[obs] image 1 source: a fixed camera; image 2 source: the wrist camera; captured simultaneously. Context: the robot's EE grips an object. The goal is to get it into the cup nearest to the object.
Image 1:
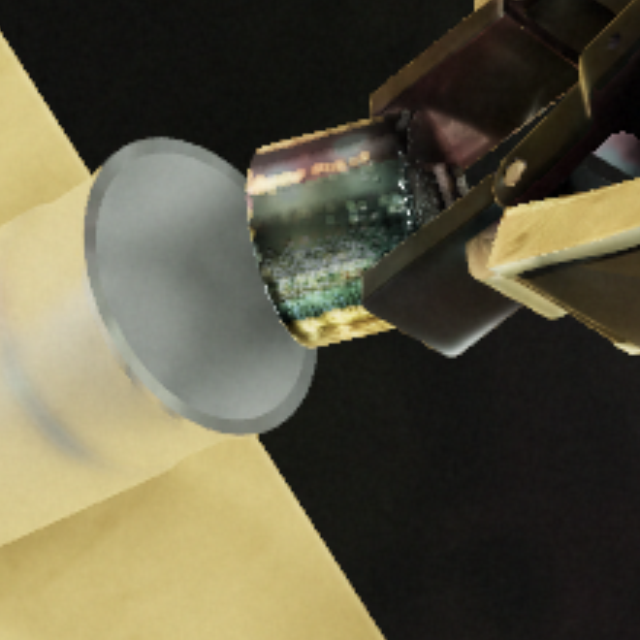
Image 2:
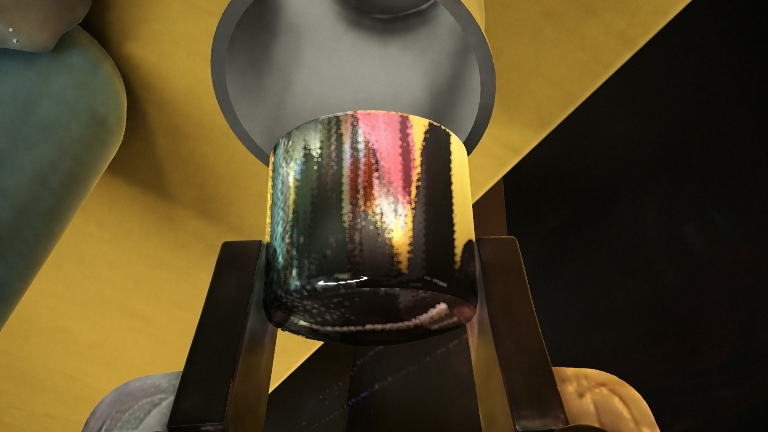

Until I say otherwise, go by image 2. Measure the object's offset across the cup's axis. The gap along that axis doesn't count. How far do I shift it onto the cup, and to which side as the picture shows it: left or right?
5.9 mm to the left

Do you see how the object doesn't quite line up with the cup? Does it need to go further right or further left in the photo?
It needs to go further left.

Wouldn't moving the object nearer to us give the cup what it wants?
Yes

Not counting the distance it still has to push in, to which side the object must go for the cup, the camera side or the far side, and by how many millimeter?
To the camera side, 4.5 mm.

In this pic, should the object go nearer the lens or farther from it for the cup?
Nearer

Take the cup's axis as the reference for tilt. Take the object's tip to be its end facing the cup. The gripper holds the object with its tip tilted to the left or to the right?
The tip is tilted to the left.

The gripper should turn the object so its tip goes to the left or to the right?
So the tip goes to the right.

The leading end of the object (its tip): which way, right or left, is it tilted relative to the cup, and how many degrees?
Left, 10°

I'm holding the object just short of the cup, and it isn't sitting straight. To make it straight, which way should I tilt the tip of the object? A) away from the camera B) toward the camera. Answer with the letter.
A
